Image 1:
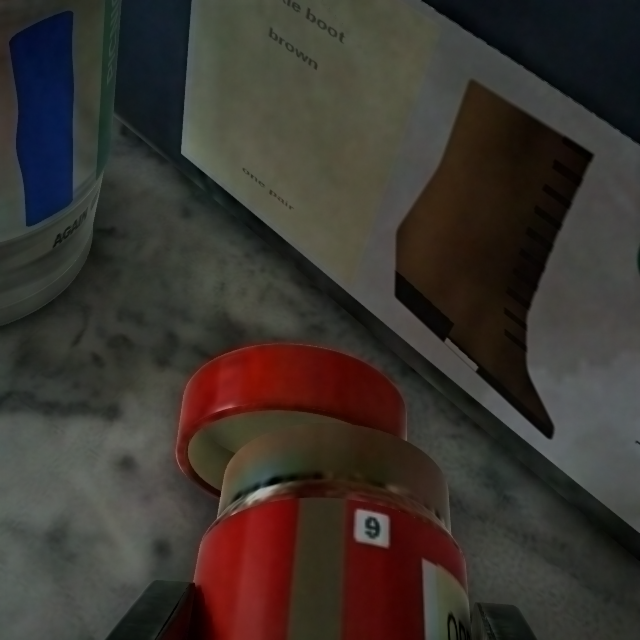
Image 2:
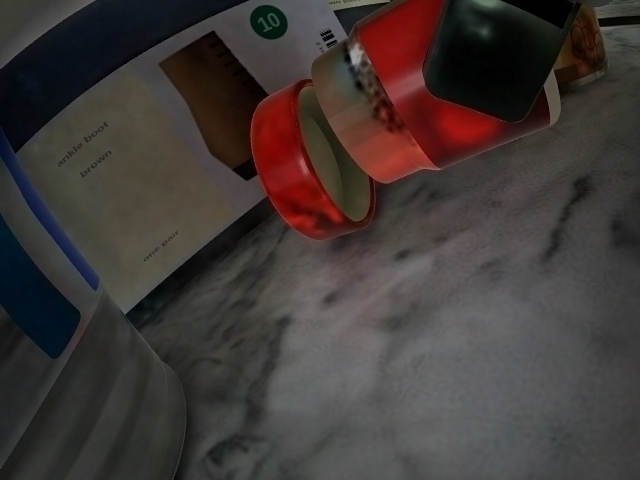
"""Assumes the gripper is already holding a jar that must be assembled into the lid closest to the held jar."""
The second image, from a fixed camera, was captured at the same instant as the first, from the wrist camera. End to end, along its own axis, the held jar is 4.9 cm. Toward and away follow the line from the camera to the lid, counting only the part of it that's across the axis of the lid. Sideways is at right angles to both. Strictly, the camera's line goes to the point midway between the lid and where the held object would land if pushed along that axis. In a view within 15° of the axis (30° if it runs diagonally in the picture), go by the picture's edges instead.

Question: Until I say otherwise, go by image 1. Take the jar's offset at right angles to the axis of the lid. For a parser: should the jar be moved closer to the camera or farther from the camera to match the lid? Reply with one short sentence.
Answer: It should be moved farther from the camera.
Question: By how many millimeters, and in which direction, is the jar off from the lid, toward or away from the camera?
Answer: 3.5 mm toward the camera
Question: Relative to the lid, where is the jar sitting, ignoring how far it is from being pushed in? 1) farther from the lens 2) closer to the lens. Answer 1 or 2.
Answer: 2
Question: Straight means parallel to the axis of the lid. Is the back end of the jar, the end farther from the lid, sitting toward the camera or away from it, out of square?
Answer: Toward the camera
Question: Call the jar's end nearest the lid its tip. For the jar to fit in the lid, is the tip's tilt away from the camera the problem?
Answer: Yes
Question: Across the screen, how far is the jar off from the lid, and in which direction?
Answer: 8.5 mm to the right
